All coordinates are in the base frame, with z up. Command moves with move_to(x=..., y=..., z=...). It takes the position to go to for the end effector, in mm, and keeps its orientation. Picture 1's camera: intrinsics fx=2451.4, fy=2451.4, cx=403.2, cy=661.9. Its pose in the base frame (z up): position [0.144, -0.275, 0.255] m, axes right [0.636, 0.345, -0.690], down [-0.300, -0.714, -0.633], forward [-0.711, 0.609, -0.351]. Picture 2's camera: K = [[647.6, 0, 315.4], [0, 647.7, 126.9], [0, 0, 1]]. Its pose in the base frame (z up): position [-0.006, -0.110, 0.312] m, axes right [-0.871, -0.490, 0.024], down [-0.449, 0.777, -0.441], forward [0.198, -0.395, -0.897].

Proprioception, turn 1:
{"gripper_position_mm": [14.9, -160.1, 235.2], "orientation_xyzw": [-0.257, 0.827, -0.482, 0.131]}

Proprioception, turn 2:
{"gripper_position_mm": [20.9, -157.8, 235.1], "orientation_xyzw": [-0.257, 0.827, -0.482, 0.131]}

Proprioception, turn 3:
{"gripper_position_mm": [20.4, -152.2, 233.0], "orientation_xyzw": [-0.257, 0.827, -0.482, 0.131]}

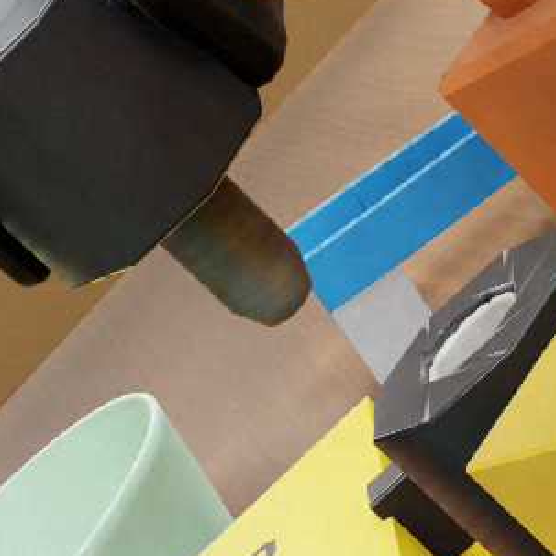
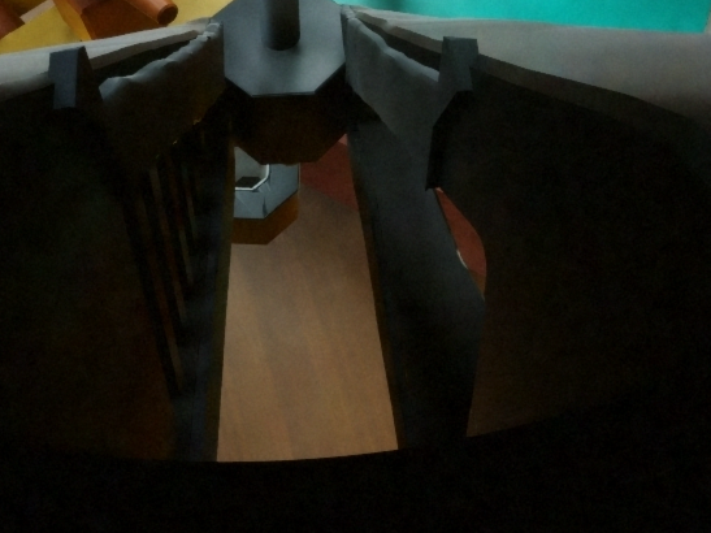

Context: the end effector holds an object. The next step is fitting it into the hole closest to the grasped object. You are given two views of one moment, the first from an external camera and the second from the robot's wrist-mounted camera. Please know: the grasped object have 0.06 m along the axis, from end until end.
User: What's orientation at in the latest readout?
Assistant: [-0.257, 0.827, -0.482, 0.131]
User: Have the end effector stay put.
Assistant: move_to(x=20.4, y=-152.2, z=233.0)
